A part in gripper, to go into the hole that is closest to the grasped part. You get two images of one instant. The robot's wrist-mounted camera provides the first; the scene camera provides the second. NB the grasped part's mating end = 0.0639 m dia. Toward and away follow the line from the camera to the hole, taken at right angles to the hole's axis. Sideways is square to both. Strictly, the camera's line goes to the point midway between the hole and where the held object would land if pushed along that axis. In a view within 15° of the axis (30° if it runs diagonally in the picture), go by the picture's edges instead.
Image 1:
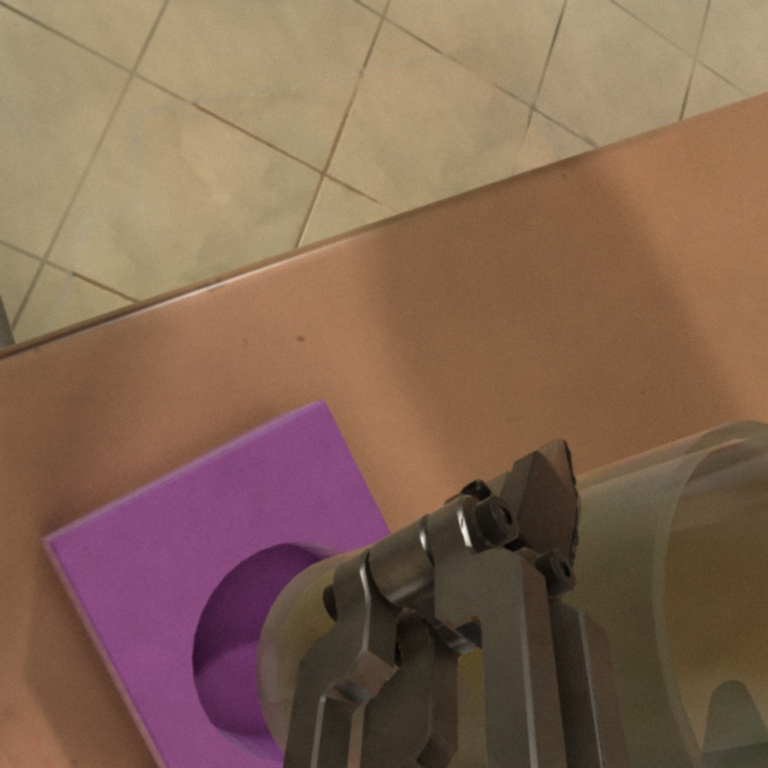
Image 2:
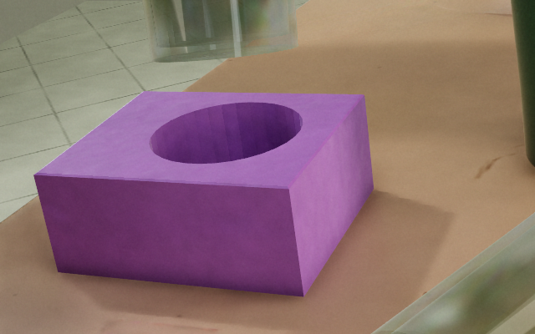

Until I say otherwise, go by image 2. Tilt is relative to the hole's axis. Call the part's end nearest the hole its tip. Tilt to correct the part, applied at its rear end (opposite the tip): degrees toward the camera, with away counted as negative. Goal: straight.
13.3°
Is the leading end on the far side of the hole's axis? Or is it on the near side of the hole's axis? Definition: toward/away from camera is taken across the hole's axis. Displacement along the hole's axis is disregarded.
far side
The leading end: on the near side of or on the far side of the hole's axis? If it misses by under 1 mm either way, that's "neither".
far side
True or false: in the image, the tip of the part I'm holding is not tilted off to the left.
False
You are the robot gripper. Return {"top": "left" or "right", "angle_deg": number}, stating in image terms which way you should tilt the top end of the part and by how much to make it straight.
{"top": "left", "angle_deg": 3.0}
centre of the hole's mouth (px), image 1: (298, 649)
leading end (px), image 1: (355, 666)
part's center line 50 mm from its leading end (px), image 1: (467, 658)
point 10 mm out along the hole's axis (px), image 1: (308, 653)
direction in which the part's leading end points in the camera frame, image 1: [-0.56, 0.29, 0.78]
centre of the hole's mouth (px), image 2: (225, 130)
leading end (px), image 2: (224, 53)
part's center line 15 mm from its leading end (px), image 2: (221, 17)
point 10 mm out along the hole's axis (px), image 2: (222, 109)
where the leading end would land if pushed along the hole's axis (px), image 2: (236, 127)
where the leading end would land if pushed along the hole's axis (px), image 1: (314, 650)
